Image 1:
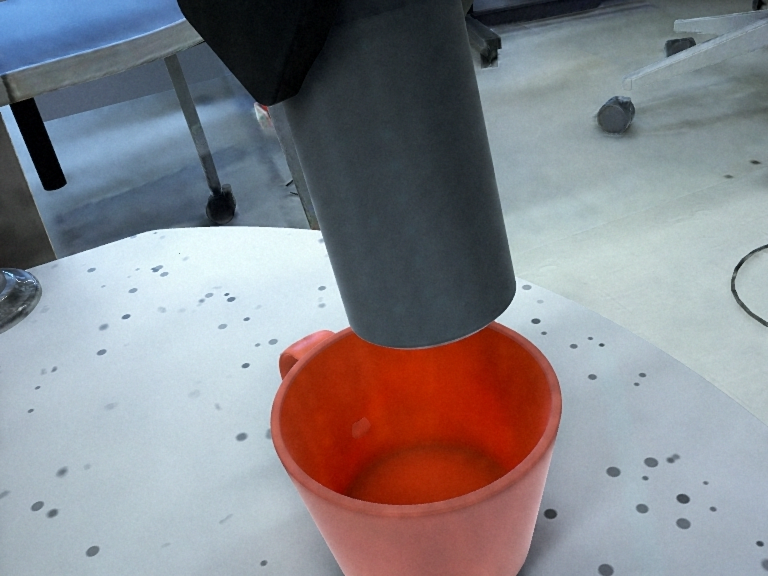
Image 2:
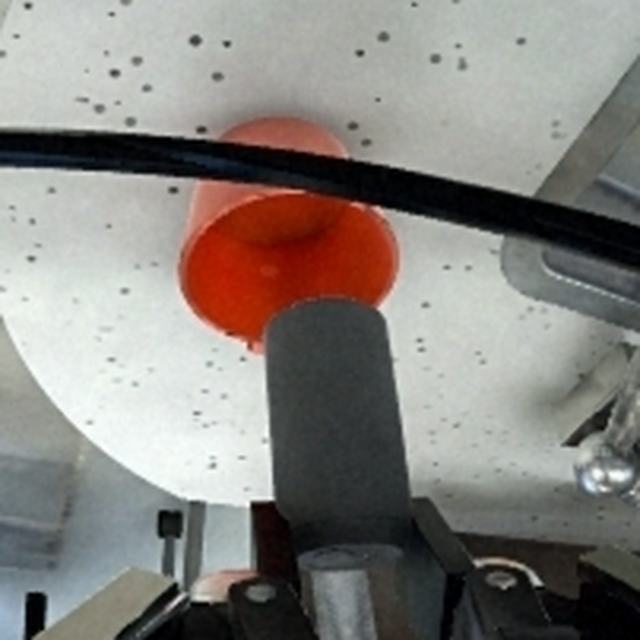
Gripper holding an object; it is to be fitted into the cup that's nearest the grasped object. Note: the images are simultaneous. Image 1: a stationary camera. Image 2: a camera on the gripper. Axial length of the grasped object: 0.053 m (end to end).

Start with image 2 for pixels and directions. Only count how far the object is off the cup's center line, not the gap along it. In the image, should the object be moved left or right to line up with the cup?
Left
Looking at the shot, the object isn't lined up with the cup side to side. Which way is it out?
Right
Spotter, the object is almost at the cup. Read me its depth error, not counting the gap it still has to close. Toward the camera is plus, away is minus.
+11.5 mm
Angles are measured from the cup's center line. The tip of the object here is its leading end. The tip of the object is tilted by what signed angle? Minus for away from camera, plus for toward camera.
+10°
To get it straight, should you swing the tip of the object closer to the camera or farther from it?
farther
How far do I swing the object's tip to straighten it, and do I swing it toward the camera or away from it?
10°, away from the camera
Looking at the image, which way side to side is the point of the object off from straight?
Right
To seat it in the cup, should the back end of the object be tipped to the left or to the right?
right
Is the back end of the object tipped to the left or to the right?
left
